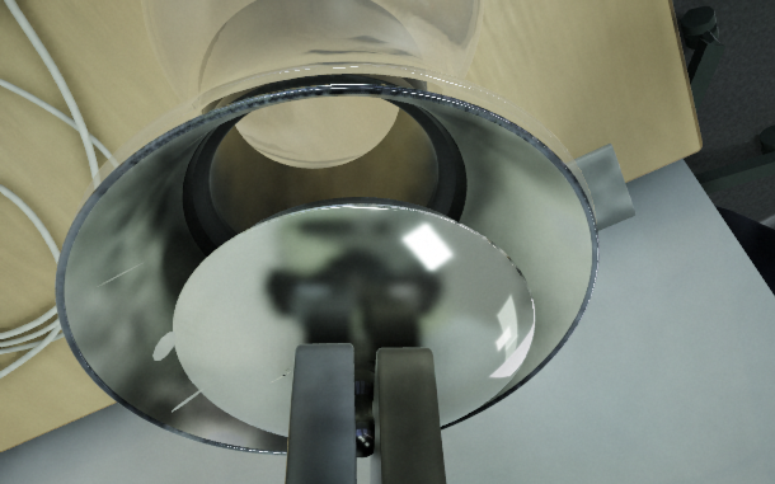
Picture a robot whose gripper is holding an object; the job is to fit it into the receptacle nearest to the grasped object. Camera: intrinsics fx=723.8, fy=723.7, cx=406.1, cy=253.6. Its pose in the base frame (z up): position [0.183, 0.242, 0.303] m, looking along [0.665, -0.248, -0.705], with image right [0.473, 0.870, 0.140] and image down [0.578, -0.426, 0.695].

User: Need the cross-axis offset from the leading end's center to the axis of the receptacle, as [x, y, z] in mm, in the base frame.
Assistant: [2.8, -3.4, 0.0]
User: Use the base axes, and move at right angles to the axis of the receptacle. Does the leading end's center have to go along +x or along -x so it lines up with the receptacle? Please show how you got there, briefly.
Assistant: Move right ≈ -1.8 mm, along [0.46, 0.89, 0.00]
Move to the far side ≈ 4.0 mm, along [0.89, -0.46, 0.00]
x: -1.8 × 0.46 + 4.0 × 0.89 = 2.7 mm
Final answer: +x
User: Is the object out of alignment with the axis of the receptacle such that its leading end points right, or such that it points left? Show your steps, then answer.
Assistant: Leading end at x=356, y=306
20 mm back along its center line: x=360, y=419
If it were straight, that would be at x=370, y=421
The difference has a component of 9.6 px left
At about 7.72 px/mm, that's 9.6 / 7.72 = 1.2 mm
Its back end leans asin(1.2 / 20) = 3° that way, so its leading end points right
Final answer: right
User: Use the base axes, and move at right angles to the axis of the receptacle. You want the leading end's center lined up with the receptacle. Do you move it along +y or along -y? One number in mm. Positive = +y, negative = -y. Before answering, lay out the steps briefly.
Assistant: Move right ≈ -1.8 mm, along [0.46, 0.89, 0.00]
Move to the far side ≈ 4.0 mm, along [0.89, -0.46, 0.00]
y: -1.8 × 0.89 + 4.0 × -0.46 = -3.4 mm
Final answer: -3.4
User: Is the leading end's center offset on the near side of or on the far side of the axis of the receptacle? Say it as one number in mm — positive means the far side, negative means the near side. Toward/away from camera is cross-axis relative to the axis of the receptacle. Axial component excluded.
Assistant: -4.0
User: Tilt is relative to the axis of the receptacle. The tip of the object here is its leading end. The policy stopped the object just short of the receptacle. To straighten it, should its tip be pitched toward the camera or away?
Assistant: Its tip should be pitched toward the camera.
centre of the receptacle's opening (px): x=345, y=313
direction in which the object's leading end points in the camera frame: [-0.08, -0.68, 0.73]
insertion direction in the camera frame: [-0.14, -0.70, 0.70]
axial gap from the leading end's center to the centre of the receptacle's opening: 2.3 mm
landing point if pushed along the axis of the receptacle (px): x=355, y=295
